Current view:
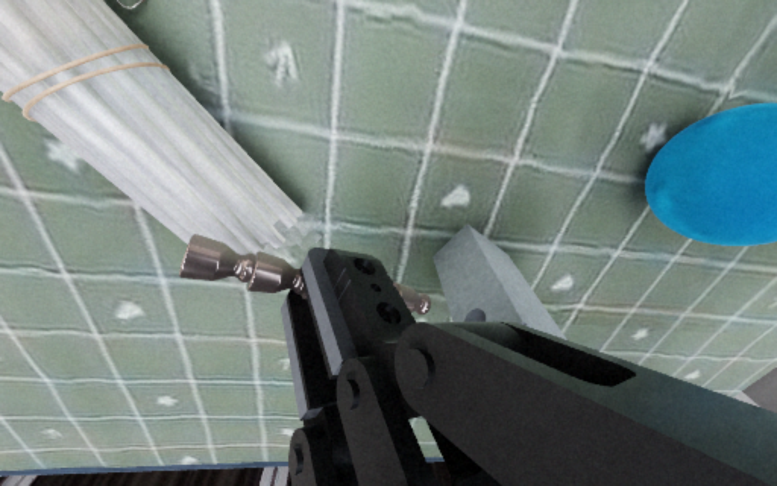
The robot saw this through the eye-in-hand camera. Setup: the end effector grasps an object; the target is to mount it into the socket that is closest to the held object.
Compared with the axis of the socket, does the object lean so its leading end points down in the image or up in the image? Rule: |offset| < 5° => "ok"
up

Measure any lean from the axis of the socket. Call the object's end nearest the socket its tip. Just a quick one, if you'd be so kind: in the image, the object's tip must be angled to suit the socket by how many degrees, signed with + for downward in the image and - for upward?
+13°

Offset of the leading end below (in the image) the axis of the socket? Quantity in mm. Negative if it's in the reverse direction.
3.8

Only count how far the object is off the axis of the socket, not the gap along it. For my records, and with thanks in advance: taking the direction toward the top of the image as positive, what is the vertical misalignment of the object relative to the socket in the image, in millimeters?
-3.8 mm

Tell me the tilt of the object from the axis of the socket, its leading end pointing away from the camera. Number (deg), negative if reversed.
6
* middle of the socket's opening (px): (474, 321)
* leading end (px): (424, 304)
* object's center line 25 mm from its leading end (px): (369, 293)
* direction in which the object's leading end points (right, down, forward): [0.83, 0.26, 0.49]
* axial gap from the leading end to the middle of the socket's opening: 28.6 mm
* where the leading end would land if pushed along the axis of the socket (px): (473, 331)
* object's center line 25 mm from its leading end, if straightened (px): (373, 276)
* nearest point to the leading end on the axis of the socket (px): (426, 294)
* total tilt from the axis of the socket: 15°
